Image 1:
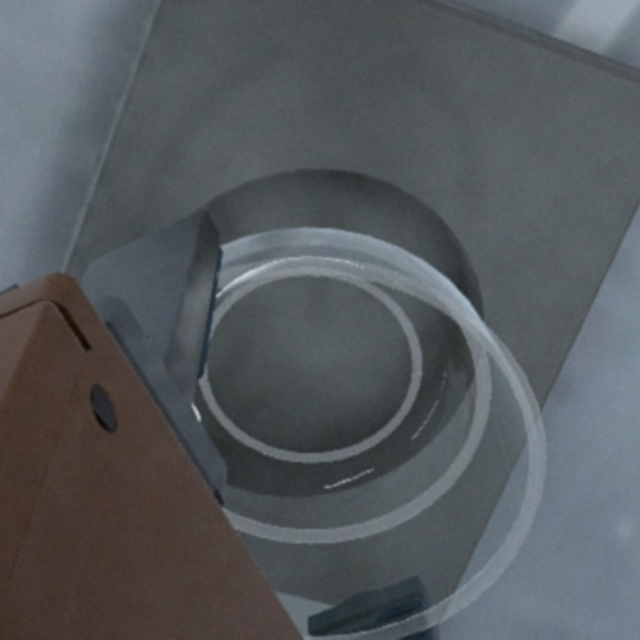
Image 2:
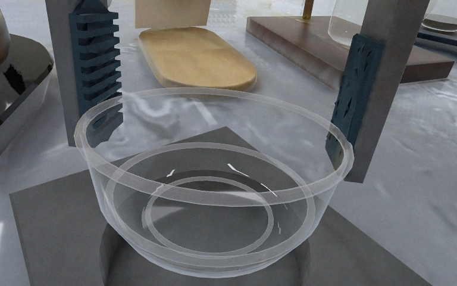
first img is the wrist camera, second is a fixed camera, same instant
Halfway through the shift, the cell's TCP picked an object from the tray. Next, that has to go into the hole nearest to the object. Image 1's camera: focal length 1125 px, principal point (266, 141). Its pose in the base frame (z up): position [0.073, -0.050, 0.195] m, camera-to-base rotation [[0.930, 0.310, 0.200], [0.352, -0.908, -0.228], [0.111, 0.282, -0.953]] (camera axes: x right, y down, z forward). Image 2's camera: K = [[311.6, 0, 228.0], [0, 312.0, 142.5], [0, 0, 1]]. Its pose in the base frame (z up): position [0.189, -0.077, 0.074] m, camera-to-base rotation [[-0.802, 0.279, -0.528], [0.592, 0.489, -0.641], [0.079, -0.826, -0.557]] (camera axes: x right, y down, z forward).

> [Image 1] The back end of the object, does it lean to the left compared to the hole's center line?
yes

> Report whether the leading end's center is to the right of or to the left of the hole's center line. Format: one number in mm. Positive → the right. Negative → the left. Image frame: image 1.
-1.4

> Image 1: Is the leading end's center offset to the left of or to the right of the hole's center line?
left

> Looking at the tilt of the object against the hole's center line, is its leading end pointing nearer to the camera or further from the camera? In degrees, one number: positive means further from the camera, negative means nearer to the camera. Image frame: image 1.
-1

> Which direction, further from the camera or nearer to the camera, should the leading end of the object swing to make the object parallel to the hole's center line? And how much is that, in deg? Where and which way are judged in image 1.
1° further

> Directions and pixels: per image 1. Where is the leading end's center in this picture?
(309, 363)

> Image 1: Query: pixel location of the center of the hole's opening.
(308, 340)

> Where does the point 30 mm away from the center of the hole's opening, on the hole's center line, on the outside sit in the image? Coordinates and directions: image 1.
(332, 412)

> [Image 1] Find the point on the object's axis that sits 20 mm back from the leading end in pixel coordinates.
(308, 419)

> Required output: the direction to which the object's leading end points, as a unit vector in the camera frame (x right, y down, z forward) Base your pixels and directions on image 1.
[0.04, -0.35, 0.94]

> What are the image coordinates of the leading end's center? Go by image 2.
(210, 214)

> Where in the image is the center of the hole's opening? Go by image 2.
(208, 234)

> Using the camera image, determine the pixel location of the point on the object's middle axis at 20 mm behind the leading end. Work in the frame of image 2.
(214, 166)

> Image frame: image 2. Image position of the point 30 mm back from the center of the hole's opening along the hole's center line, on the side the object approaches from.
(212, 172)

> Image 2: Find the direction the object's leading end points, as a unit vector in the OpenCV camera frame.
[-0.10, 0.90, 0.41]

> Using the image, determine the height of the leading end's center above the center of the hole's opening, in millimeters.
9.5

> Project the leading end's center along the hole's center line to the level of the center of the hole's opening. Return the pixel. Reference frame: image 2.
(209, 231)

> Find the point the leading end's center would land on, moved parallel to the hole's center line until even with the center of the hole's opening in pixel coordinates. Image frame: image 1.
(302, 342)

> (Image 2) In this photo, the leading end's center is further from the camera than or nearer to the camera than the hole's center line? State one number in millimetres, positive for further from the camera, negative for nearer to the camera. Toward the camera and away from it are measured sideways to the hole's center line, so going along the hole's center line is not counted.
1.3

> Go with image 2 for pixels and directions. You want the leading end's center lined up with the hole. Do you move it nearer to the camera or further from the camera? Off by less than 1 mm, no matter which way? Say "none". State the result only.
nearer

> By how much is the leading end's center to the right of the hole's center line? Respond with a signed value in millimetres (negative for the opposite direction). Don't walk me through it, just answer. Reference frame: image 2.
0.3
